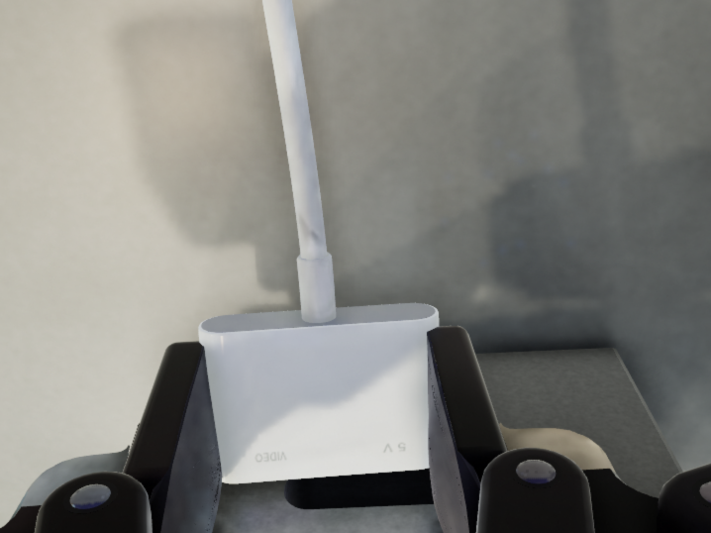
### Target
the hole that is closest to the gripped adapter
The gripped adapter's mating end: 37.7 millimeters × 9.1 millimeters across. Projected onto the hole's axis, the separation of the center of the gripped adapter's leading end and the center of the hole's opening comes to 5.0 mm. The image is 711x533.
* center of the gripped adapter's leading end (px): (327, 464)
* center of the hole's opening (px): (399, 484)
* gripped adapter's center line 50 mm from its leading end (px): (310, 165)
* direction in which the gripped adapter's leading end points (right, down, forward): [0.04, 0.96, 0.29]
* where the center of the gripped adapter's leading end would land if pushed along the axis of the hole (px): (329, 488)
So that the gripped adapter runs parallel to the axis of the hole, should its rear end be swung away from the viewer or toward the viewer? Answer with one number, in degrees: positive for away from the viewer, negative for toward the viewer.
-10
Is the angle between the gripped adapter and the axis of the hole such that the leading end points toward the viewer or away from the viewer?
toward
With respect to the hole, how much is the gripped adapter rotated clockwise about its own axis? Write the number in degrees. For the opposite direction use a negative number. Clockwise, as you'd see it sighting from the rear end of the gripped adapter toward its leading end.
-4
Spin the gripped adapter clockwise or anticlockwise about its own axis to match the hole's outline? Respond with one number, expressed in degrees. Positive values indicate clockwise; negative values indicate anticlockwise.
4
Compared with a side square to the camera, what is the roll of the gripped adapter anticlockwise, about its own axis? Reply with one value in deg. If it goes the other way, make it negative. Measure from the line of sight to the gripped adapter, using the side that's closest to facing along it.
1
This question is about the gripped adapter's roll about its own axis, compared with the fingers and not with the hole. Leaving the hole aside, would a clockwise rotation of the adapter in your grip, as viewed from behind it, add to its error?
No
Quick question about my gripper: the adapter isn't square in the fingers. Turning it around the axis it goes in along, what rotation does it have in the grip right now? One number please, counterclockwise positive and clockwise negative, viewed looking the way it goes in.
3°
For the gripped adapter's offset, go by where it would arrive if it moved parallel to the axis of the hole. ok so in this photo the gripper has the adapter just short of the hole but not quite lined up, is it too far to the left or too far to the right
too far to the left
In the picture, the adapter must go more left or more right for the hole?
More right
